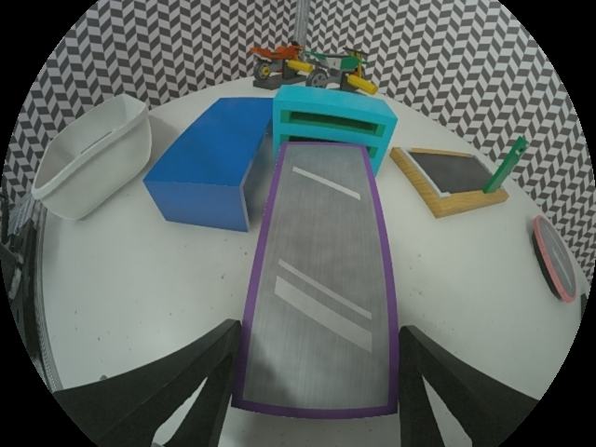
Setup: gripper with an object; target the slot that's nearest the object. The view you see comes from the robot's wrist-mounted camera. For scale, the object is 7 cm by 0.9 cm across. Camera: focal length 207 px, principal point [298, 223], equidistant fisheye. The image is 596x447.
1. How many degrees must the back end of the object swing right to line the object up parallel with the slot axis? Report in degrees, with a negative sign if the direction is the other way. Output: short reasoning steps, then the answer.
Leading end at [323, 146]
50 mm back along its center line: [324, 186]
If it were straight, that would be at [324, 185]
The difference has a component of 0.0 px right
At about 1.5 px/mm, that's 0.0 / 1.5 = 0.0 mm
Its back end leans asin(0.0 / 50) = 0° that way
Final answer: 0

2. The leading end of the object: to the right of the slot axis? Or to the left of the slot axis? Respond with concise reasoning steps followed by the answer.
Leading end at [323, 146], slot at [329, 145]
Gap along the axis ≈ 2.0 mm
Pushed straight in, it lands at [323, 145]
Its miss has a component of 5.8 px left
Scale that way ≈ 1.17 px/mm
Offset = 5.8 / 1.17 = 5.0 mm
Final answer: Left

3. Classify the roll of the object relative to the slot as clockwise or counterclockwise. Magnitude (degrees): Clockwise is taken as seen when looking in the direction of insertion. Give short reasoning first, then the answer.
Across its leading end, its midline runs from [282, 146] to [364, 148]
Matched to the slot, that would run from [282, 142] to [363, 152]
So it's rolled about 7° counterclockwise
Final answer: Counterclockwise, 7°

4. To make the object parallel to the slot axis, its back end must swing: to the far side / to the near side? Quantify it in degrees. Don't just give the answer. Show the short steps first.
If it were straight, the object would be seen about 32° from end-on
It's seen about 32° from end-on
Its back end leans 32 - 32 = 0°
Final answer: 0°

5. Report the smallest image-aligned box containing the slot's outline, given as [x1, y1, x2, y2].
[287, 135, 370, 156]

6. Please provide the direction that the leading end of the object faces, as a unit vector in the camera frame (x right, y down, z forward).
[0.08, -0.81, 0.59]

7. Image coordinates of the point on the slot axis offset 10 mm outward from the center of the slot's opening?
[329, 151]

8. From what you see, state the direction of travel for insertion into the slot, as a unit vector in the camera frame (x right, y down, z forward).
[0.08, -0.80, 0.60]

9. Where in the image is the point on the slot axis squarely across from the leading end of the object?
[329, 146]

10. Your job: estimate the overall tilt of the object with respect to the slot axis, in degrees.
1°
